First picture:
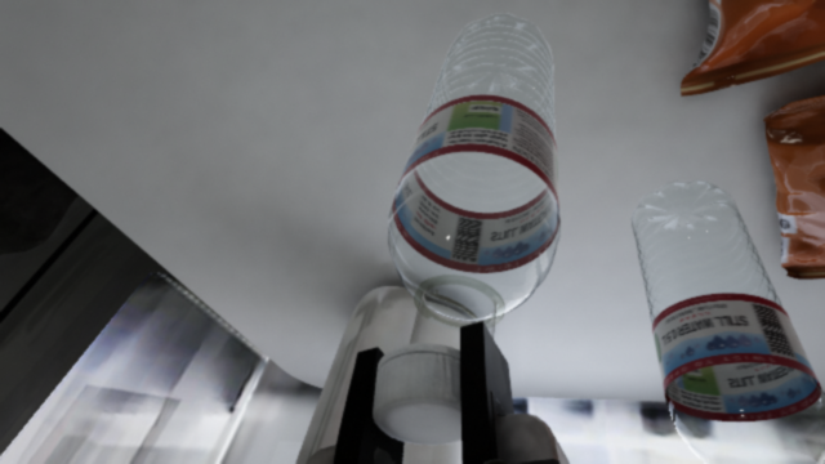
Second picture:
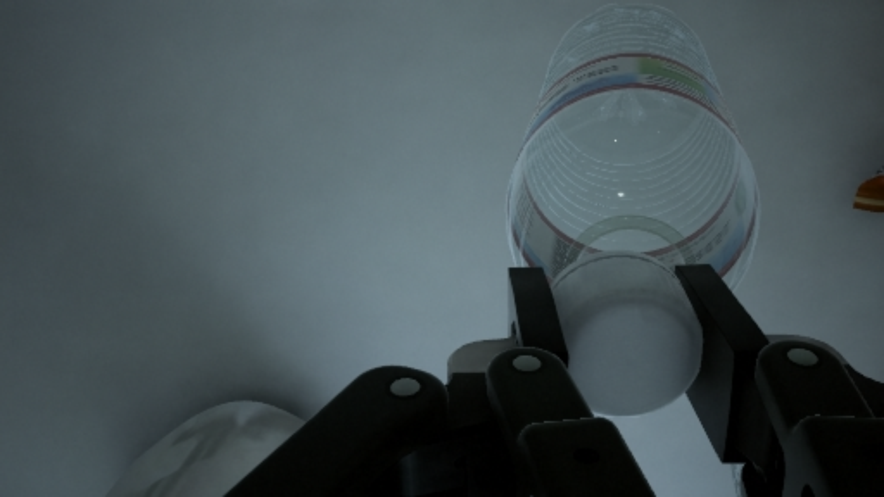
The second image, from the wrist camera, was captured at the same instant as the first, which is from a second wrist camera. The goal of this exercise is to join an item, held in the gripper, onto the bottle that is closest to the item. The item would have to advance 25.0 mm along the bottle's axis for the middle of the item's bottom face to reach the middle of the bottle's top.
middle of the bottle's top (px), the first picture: (458, 307)
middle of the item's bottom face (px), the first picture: (427, 372)
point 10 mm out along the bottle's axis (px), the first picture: (453, 334)
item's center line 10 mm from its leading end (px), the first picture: (426, 406)
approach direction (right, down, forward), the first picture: [0.21, -0.71, 0.68]
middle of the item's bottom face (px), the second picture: (612, 316)
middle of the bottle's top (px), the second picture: (629, 278)
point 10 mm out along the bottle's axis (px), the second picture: (630, 300)
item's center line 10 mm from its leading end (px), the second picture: (621, 342)
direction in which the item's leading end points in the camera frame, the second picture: [0.01, -0.42, 0.91]
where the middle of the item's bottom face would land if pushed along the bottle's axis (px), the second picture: (613, 259)
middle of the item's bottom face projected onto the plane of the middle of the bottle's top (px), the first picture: (442, 300)
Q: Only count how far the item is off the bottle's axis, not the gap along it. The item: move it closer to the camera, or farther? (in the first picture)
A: Farther
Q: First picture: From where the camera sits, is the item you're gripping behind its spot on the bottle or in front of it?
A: In front
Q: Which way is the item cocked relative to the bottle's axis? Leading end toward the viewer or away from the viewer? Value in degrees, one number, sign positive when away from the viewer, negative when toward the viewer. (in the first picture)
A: +6
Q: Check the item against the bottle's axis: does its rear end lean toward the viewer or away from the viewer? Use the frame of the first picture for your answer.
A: toward
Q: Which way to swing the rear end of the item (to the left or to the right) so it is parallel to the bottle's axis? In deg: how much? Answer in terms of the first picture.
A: left, 8 deg
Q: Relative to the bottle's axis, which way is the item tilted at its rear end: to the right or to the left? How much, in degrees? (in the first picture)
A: right, 8 deg
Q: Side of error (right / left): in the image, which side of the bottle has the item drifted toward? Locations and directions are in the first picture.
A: Left
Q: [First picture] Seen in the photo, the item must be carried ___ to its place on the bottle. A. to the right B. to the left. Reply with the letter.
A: A
